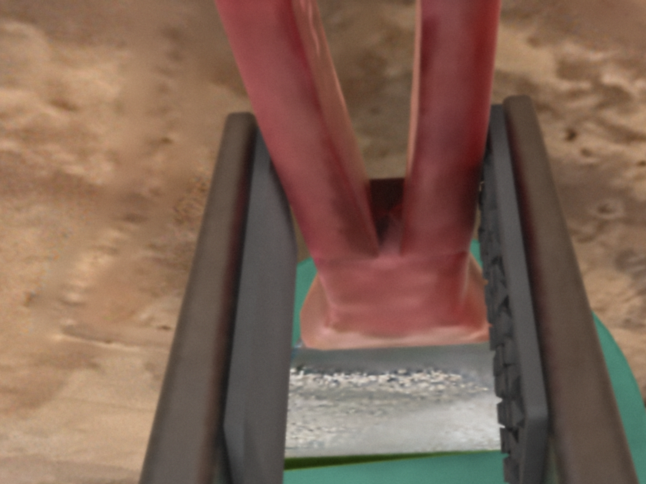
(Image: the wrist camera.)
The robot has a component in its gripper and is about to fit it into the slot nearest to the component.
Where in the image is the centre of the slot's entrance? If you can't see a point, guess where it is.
(415, 451)
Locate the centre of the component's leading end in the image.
(417, 451)
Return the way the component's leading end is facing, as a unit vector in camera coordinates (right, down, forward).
[0.07, 0.40, 0.91]
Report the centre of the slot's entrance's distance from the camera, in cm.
26.5 cm
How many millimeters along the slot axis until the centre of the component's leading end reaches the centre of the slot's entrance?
Hard to tell from nearly end-on: roughly 0 to 9 mm. A look from the side would help.
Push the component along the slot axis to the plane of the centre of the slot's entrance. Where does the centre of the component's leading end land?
(417, 451)
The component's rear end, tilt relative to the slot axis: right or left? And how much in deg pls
Left, 2 degrees
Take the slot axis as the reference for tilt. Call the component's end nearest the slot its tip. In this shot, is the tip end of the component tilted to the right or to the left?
It's tilted to the right.
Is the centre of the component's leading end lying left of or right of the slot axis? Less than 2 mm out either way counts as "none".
none
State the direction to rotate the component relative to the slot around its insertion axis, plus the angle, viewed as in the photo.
counterclockwise, 4°
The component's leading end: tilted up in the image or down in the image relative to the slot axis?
Down
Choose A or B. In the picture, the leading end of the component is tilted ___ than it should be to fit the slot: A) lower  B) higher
A
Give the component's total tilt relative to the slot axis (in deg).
8 degrees
